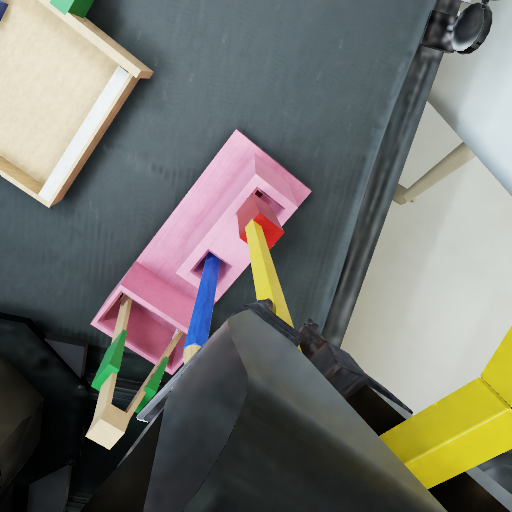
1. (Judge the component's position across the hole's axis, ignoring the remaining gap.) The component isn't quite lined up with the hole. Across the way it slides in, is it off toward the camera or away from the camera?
toward
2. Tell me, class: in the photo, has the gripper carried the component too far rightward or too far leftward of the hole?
It has carried it too far leftward.
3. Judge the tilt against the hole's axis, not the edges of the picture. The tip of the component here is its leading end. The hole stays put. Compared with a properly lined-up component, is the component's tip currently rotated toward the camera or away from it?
The tip is rotated 4° away from the camera.
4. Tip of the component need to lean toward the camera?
Yes
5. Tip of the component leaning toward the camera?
No
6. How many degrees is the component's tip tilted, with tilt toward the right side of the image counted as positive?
-3°
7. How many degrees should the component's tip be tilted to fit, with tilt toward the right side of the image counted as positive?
3°
